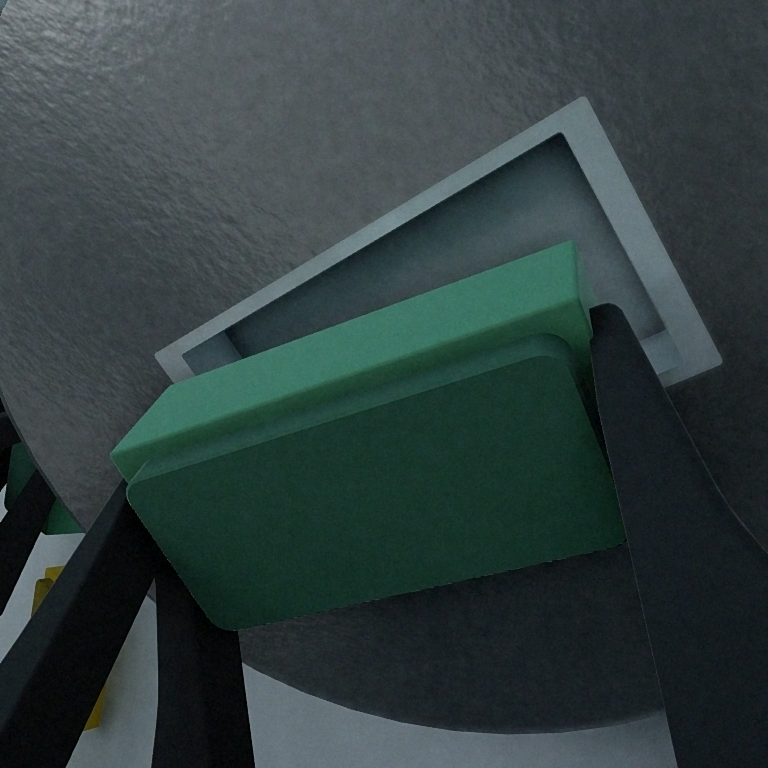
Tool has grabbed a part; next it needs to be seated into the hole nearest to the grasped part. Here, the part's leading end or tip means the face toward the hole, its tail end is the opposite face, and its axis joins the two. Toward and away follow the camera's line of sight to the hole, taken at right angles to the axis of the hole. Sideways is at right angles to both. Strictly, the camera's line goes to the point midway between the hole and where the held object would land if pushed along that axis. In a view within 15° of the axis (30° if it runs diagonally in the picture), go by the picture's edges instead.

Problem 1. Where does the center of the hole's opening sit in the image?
[412, 358]
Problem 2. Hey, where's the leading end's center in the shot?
[397, 412]
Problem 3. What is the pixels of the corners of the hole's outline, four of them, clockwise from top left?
[180, 355], [561, 130], [685, 362], [303, 525]
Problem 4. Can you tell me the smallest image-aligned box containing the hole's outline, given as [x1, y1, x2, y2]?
[180, 130, 685, 525]
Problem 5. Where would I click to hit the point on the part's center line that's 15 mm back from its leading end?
[377, 471]
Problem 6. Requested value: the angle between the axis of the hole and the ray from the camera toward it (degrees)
26.6 degrees
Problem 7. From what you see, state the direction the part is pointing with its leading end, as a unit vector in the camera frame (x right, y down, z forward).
[0.18, -0.47, 0.86]
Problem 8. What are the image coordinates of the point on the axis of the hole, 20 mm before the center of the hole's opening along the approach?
[379, 420]
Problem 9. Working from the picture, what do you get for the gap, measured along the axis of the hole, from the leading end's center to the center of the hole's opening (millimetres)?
6 mm
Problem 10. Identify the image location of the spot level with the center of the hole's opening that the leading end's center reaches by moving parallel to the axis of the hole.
[406, 394]
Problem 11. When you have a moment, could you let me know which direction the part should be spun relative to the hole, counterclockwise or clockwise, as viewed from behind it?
Counterclockwise
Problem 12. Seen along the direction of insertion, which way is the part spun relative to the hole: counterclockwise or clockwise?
It's spun clockwise.
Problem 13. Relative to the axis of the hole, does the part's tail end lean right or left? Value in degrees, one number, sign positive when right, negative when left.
4.0
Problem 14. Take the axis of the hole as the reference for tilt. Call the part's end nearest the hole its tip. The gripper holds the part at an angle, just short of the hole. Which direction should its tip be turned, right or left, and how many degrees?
Right, 4.0 degrees
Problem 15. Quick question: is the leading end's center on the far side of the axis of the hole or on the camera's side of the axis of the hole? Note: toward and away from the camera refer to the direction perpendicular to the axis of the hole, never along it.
far side
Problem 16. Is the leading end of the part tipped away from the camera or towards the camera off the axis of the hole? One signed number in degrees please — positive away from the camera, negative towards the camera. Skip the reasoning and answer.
-1.2
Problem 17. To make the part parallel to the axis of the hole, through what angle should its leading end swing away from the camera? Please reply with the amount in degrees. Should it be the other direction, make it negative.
1.2
